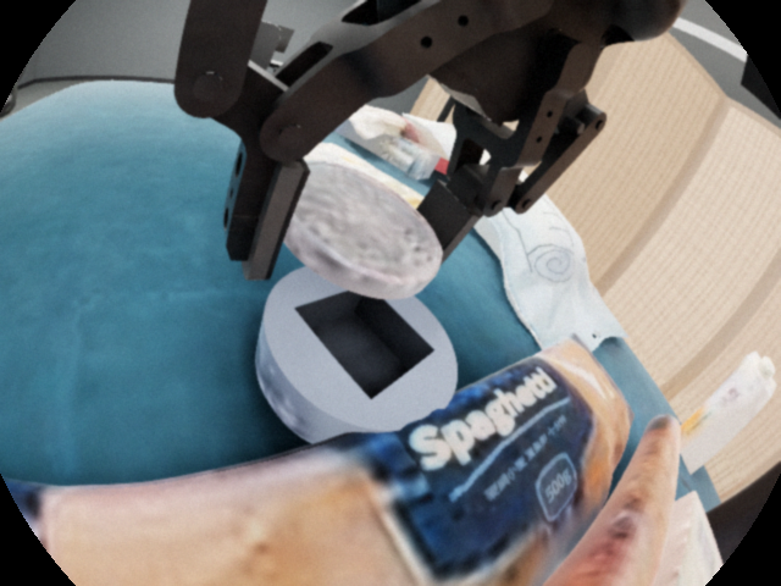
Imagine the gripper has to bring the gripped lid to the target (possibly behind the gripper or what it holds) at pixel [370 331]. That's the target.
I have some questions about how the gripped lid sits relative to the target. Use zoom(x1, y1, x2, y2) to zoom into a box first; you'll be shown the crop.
zoom(130, 120, 550, 540)
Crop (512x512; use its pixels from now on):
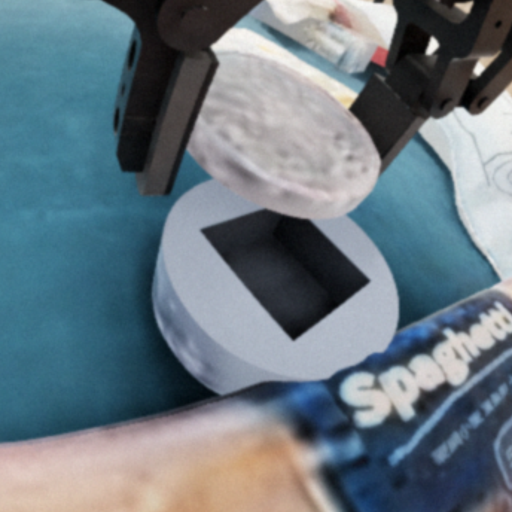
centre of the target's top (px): [292, 258]
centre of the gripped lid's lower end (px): [276, 130]
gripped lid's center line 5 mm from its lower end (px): [285, 116]
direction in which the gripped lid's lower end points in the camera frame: [-0.52, 0.61, 0.60]
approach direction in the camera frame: [-0.44, 0.71, 0.55]
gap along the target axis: 13 mm
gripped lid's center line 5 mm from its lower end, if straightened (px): [284, 115]
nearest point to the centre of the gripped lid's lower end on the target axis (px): [316, 219]
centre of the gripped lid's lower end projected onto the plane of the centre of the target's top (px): [259, 166]
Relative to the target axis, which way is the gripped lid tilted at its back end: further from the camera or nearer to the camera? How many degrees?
5° nearer
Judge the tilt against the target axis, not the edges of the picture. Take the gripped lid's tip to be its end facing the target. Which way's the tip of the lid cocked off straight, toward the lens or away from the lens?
Away
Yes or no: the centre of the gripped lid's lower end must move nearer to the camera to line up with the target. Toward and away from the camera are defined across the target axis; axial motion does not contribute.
yes
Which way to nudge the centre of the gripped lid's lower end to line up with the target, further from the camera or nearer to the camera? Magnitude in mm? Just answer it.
29 mm nearer
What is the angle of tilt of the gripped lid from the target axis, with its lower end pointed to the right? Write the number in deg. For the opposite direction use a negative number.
-6
